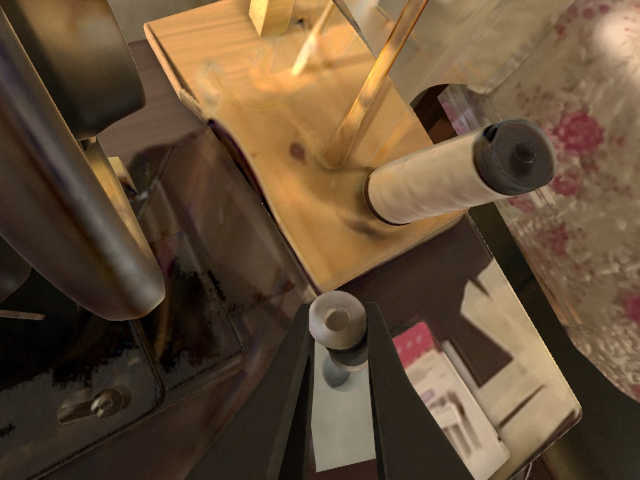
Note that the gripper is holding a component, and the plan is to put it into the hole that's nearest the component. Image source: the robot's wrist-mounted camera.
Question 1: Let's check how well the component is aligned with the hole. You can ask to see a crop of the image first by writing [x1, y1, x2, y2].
[230, 160, 550, 480]
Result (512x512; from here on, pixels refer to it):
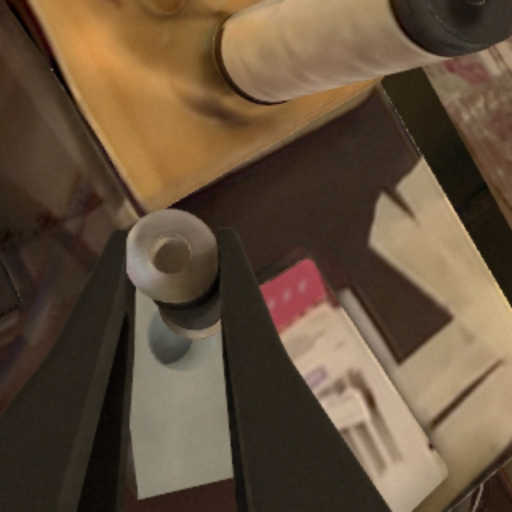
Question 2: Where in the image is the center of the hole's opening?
(182, 333)
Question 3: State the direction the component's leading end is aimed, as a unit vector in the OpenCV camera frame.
[0.16, 0.40, 0.90]
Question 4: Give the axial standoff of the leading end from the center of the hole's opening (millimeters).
35
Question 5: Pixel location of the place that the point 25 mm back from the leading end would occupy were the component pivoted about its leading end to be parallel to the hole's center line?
(227, 301)
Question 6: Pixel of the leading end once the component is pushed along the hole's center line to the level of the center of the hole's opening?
(162, 304)
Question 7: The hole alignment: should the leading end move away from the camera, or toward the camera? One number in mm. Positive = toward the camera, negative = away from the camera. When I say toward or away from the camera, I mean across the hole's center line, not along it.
-7
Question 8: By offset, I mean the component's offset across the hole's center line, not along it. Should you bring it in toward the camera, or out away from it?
Out away from it
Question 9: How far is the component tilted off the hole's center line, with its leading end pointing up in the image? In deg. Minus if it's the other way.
-6
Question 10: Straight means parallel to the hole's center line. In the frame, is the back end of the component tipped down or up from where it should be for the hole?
up
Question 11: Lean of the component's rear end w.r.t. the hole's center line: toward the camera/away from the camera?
toward
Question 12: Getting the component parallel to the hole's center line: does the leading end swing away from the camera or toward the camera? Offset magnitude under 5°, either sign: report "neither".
toward
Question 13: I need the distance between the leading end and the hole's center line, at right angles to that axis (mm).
11
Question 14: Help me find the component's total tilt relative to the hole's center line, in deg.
23
